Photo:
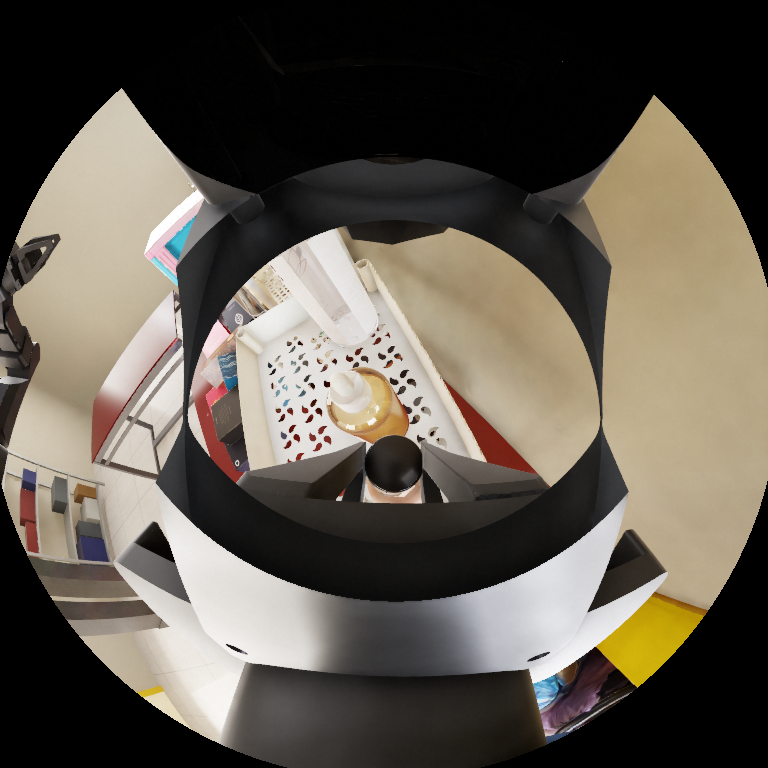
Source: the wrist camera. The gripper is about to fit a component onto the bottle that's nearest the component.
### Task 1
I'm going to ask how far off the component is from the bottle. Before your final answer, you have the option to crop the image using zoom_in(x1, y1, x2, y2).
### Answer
zoom_in(340, 410, 440, 510)
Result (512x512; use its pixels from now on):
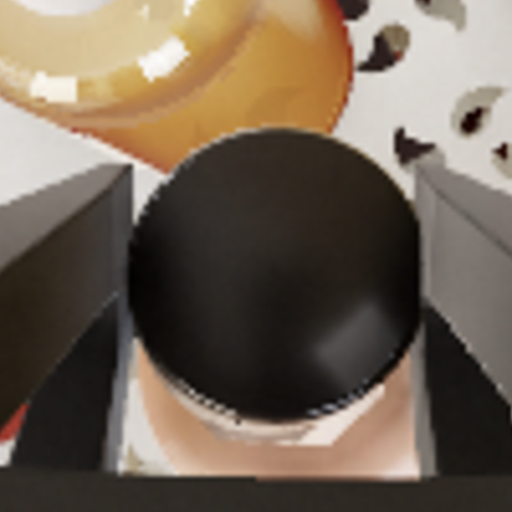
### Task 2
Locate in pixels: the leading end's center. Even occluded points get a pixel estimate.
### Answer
(267, 301)
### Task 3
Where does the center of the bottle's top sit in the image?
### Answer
(262, 342)
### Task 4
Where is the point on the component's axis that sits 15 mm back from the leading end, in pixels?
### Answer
(266, 282)
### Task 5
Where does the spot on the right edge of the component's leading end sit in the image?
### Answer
(401, 298)
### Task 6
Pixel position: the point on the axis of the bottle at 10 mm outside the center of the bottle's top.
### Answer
(238, 334)
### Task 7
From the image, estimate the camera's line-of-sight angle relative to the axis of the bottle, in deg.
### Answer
14°
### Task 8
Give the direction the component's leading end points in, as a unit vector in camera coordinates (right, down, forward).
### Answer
[0.03, 0.41, 0.91]
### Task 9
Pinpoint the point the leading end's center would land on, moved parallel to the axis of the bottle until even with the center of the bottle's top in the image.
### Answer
(275, 305)
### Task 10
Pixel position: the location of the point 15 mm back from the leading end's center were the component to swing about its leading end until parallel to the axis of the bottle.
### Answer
(229, 283)
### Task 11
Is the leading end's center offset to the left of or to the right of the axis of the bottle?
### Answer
right
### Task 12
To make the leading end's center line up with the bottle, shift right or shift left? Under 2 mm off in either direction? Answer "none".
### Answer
none
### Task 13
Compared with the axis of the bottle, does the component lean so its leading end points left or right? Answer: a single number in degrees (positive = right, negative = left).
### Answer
-13
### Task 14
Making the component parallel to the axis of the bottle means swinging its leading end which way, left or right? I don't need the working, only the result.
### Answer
right
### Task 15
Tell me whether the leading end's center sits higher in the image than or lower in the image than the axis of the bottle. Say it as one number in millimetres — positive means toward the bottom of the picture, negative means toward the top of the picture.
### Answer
-3.8
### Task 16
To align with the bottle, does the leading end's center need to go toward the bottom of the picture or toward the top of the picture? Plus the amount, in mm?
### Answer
down, 3.8 mm
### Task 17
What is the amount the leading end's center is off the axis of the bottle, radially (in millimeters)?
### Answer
4.1 mm
